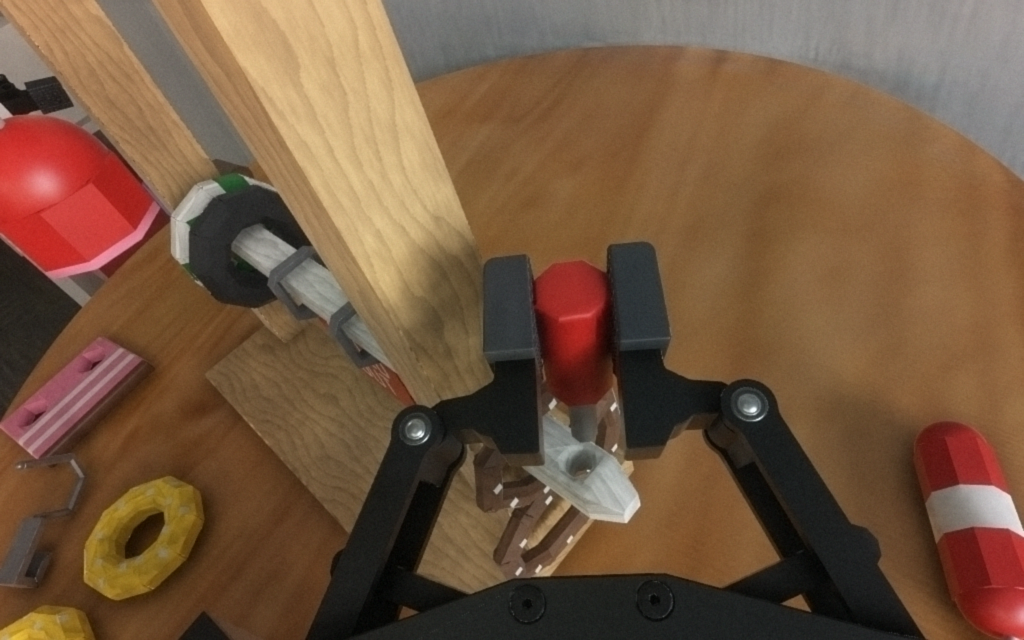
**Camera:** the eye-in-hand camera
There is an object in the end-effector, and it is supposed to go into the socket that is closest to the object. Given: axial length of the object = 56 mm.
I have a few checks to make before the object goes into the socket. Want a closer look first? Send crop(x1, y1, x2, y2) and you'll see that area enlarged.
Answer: crop(500, 360, 650, 510)
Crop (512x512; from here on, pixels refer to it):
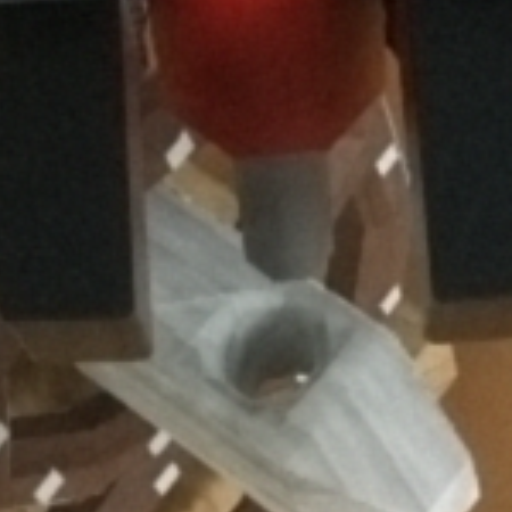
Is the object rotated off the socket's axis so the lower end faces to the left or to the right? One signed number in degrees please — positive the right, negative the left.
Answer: -5
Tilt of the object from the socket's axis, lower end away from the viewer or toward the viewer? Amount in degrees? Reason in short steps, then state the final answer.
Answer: Lower end at [289, 265]
30 mm back along its center line: [268, 36]
If it were straight, that would be at [209, 8]
The difference has a component of 41.8 px toward the viewer
At about 13.57 px/mm, that's 41.8 / 13.57 = 3.1 mm
Its back end leans asin(3.1 / 30) = 6° that way, so its lower end points away from the viewer
Answer: 6 degrees away
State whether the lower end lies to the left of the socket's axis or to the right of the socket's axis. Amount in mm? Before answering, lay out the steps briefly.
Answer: Lower end at [289, 265], socket at [264, 346]
Gap along the axis ≈ 10.4 mm
Pushed straight in, it lands at [312, 337]
Its miss has a component of 48.5 px to the right
Scale that way ≈ 13.66 px/mm
Offset = 48.5 / 13.66 = 3.6 mm
Answer: 3.6 mm right
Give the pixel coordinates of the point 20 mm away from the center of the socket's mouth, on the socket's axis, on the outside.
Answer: [213, 203]
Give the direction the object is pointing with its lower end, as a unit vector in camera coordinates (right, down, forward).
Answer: [0.14, 0.60, 0.79]
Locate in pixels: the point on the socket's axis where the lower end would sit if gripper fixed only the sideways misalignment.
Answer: [239, 275]
